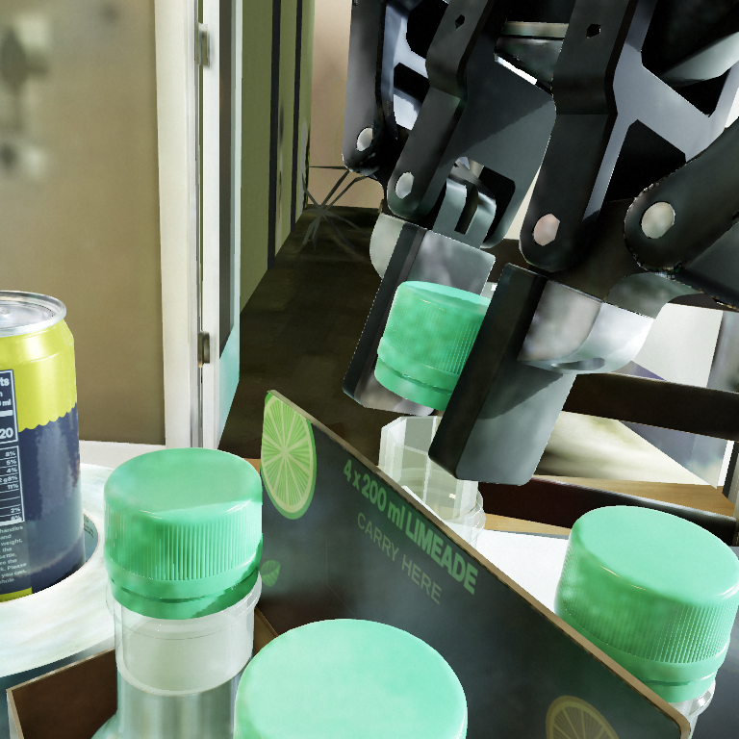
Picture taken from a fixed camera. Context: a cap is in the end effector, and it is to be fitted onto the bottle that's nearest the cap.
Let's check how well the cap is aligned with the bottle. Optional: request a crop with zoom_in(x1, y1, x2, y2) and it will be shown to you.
zoom_in(320, 270, 560, 510)
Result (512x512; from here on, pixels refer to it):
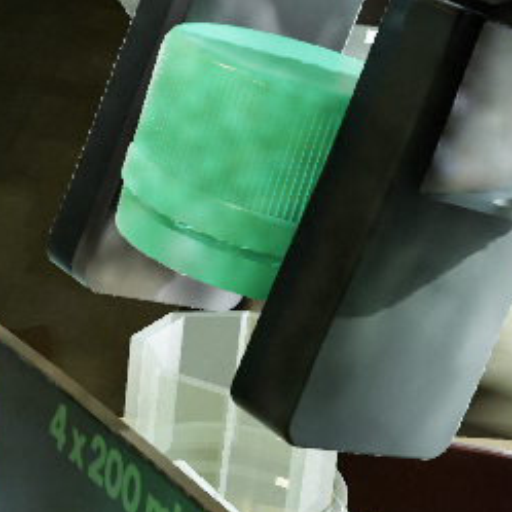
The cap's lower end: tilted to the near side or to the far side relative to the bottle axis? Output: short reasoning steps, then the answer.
If it were straight, the cap would be seen about 70° from end-on
It's seen about 74° from end-on
Its top leans 74 - 70 = 4° to the far side, so its lower end points to the near side
Answer: near side
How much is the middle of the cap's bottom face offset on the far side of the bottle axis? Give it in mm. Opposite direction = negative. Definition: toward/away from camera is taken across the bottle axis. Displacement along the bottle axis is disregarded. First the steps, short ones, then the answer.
Lower end at (247,255), bottle at (239,350)
Gap along the axis ≈ 11.3 mm
Pushed straight on, it lands at (234,367)
Its miss has a component of 17.5 px to the near side
Scale that way ≈ 4.3 px/mm
Offset = 17.5 / 4.3 = 4.1 mm
Answer: -4.1
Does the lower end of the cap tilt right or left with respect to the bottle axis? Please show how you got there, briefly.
Lower end at (247,255)
10 mm back along its center line: (278,152)
If it were straight, that would be at (258,150)
The difference has a component of 19.8 px right
At about 11.28 px/mm, that's 19.8 / 11.28 = 1.8 mm
Its top leans asin(1.8 / 10) = 10° that way, so its lower end points left
Answer: left
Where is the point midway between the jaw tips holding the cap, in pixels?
(229,357)
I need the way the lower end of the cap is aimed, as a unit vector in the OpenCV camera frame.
[-0.26, 0.93, 0.27]
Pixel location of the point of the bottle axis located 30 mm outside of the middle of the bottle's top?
(273,44)
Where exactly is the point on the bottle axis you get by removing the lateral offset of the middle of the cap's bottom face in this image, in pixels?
(251,240)
